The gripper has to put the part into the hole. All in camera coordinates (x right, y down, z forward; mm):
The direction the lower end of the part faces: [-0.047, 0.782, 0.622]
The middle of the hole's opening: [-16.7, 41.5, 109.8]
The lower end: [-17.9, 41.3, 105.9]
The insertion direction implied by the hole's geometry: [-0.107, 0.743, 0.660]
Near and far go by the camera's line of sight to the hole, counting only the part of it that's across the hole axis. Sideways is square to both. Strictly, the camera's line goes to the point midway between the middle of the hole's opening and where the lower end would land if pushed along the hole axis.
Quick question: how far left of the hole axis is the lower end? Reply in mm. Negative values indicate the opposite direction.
1.8
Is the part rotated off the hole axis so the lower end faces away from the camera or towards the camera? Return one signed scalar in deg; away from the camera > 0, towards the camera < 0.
-3.5
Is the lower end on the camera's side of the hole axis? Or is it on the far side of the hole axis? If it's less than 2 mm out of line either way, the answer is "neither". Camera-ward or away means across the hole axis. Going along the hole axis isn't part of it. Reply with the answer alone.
Camera's side
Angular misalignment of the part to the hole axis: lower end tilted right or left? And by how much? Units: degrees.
3.1° right
